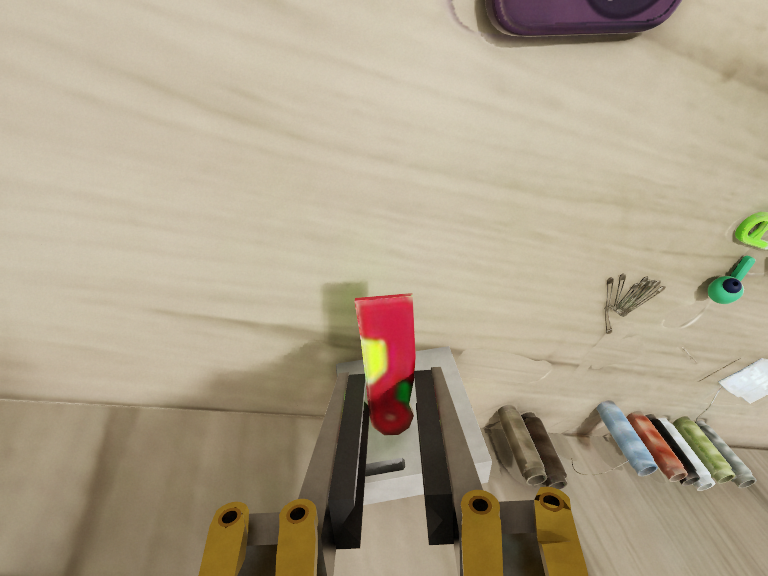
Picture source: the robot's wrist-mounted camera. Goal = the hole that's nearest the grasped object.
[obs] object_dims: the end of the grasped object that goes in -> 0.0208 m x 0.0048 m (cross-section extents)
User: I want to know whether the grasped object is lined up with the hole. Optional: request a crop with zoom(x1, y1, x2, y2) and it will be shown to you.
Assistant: zoom(280, 280, 520, 520)
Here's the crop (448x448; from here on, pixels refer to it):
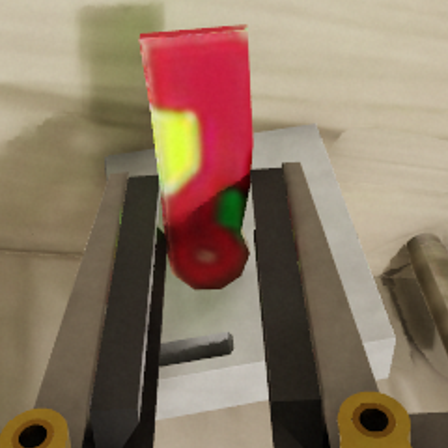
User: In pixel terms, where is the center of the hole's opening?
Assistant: (192,349)
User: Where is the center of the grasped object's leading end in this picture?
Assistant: (211,286)
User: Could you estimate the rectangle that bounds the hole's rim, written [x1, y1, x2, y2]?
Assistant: [151, 331, 233, 367]
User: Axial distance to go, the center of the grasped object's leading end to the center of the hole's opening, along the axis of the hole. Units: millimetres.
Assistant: 24.2 mm
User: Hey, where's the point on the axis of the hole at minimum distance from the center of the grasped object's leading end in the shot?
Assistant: (186,300)
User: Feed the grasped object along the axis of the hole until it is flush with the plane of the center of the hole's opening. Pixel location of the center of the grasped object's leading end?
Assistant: (215,336)
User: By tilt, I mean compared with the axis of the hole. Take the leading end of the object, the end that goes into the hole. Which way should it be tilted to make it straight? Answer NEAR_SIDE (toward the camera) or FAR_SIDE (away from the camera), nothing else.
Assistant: FAR_SIDE
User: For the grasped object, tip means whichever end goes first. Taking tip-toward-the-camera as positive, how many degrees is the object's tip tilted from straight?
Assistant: 15 degrees
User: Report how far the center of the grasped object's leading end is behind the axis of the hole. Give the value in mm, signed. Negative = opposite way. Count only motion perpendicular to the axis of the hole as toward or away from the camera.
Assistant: 3.0
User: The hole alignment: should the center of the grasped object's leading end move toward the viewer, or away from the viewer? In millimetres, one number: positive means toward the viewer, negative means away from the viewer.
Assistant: 3.0
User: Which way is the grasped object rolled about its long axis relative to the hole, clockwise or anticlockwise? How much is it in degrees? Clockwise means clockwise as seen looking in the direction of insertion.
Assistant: 2 degrees clockwise
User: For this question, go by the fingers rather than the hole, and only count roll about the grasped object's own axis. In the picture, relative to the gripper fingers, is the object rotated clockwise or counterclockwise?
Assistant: It's rotated counterclockwise.
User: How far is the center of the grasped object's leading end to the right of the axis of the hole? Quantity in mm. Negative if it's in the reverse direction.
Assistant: 6.4
